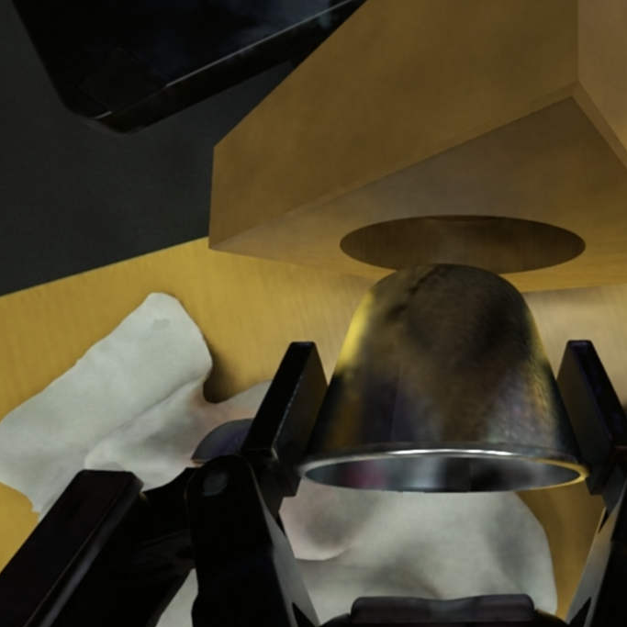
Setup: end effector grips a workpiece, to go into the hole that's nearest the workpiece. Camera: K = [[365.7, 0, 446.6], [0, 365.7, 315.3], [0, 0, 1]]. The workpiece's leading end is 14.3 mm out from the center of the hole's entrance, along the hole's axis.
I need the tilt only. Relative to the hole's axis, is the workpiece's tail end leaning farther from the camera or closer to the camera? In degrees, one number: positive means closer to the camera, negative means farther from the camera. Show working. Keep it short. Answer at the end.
If it were straight, the workpiece would be seen about 85° from end-on
It's seen about 58° from end-on
Its tail end leans 85 - 58 = 27° closer to the camera, so its leading end points farther from the camera
Answer: 27
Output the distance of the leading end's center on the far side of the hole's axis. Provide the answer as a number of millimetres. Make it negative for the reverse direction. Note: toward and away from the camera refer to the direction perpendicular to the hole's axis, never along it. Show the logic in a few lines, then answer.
Leading end at (443, 310), hole at (461, 254)
Gap along the axis ≈ 14.3 mm
Pushed straight in, it lands at (444, 271)
Its miss has a component of 16.4 px farther from the camera
Scale that way ≈ 0.64 px/mm
Offset = 16.4 / 0.64 = 25.6 mm
Answer: 25.6
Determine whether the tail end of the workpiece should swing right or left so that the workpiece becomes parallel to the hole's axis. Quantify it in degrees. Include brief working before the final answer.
Leading end at (443, 310)
50 mm back along its center line: (442, 457)
If it were straight, that would be at (441, 452)
The difference has a component of 2.6 px right
At about 3.12 px/mm, that's 2.6 / 3.12 = 0.8 mm
Its tail end leans asin(0.8 / 50) = 1° that way, so its leading end points left
Answer: 1° left
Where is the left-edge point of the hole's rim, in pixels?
(344, 253)
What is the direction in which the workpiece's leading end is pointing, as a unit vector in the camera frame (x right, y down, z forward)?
[0.00, -0.86, 0.51]
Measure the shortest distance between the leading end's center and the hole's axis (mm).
26.3
